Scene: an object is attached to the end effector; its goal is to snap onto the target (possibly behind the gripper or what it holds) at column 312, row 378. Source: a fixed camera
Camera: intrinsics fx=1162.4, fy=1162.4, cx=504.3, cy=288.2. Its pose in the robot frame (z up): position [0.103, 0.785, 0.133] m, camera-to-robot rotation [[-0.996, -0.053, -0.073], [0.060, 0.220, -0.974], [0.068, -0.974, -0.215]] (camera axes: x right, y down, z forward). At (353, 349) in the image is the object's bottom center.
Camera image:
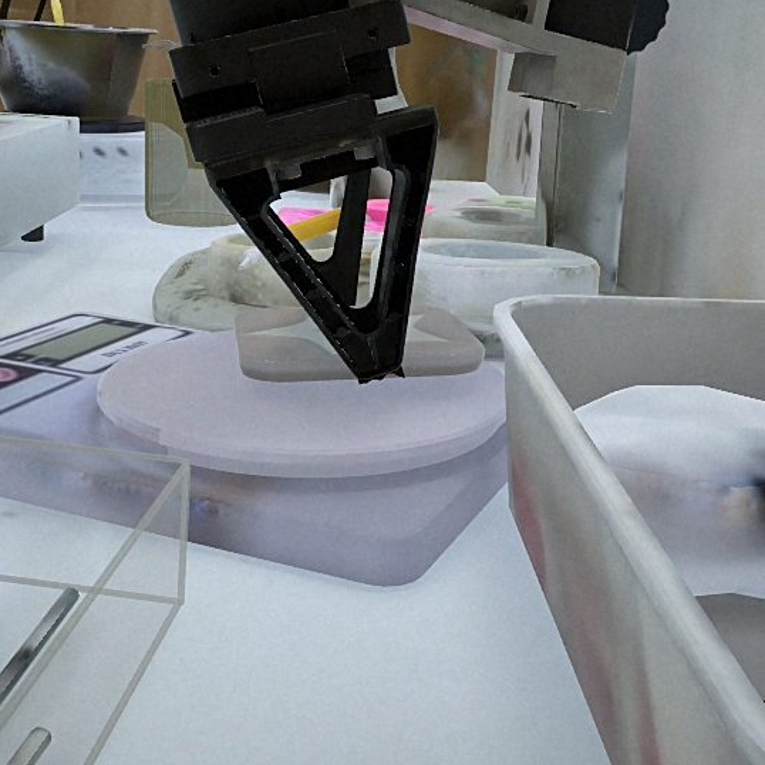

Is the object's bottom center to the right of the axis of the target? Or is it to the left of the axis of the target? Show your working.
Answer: Bottom at (353, 349), target at (312, 378)
Gap along the axis ≈ 4.3 mm
Pushed straight on, it lands at (353, 361)
Its miss has a component of 40.0 px to the right
Scale that way ≈ 3.18 px/mm
Offset = 40.0 / 3.18 = 12.6 mm
=> Right
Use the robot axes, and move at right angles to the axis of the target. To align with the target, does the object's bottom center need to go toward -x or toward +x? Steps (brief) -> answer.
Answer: Move to the right ≈ -12.6 mm, along [-1.00, -0.07, 0.00]
Move further from the camera ≈ -19.1 mm, along [0.07, -1.00, 0.00]
x: -12.6 × -1.0 + -19.1 × 0.07 = 11.3 mm
=> +x
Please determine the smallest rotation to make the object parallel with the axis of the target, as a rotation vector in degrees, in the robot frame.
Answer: [-2, -2, 0]
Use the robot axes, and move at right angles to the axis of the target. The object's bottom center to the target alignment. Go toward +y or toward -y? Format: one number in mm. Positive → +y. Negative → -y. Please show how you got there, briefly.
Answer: Move to the right ≈ -12.6 mm, along [-1.00, -0.07, 0.00]
Move further from the camera ≈ -19.1 mm, along [0.07, -1.00, 0.00]
y: -12.6 × -0.07 + -19.1 × -1.0 = 20.0 mm
=> 20.0
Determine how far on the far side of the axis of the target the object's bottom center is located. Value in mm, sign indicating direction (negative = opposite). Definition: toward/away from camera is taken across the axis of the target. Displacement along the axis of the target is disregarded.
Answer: 19.1
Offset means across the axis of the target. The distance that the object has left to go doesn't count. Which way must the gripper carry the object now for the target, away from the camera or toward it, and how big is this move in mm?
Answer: Toward the camera, 19.1 mm.
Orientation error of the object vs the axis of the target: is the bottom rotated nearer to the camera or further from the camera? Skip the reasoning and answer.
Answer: Nearer
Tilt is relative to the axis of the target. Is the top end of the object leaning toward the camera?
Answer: No
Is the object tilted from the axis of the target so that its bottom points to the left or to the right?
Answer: Right
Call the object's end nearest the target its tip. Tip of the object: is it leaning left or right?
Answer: Right.
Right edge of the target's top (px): (513, 383)
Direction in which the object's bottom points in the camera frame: [-0.03, 0.98, 0.18]
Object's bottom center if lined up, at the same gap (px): (312, 364)
